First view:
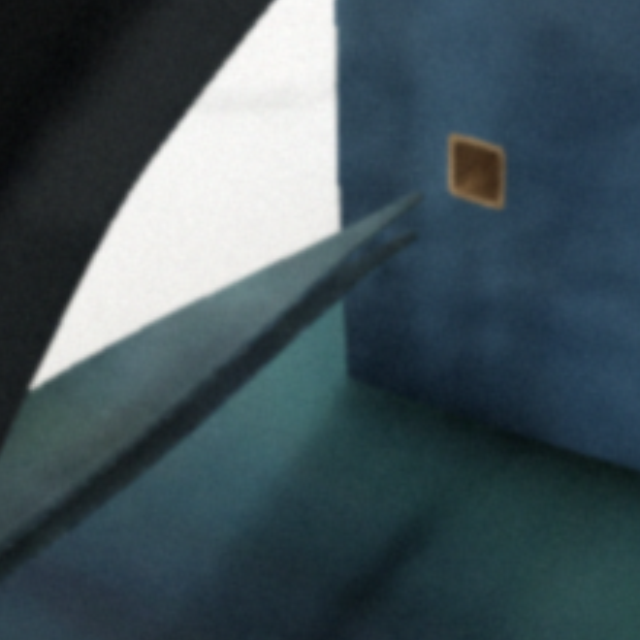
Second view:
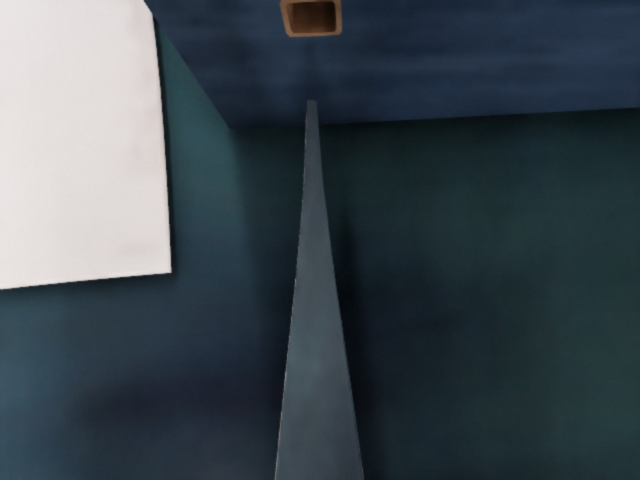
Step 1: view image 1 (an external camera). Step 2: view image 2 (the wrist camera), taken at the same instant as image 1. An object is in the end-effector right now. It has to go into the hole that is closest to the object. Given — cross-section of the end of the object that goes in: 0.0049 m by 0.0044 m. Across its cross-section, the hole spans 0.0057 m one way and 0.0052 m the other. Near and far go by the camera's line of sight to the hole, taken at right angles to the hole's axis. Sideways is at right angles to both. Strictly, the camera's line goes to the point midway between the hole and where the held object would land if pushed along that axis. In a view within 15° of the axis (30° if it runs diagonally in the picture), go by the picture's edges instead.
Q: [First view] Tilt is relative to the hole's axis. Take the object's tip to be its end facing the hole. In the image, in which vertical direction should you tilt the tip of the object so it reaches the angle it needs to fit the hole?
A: Up
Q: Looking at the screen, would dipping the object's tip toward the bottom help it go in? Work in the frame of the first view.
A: No
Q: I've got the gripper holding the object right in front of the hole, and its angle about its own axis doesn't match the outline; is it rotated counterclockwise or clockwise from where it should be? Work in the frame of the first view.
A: It's rotated 7° clockwise from where it should be.
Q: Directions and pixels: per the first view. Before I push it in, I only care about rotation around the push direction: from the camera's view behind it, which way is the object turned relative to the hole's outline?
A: Clockwise
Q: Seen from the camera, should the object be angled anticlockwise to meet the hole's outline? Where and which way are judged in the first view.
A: Yes
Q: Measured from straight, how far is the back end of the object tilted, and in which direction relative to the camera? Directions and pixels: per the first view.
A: 4°, toward the camera
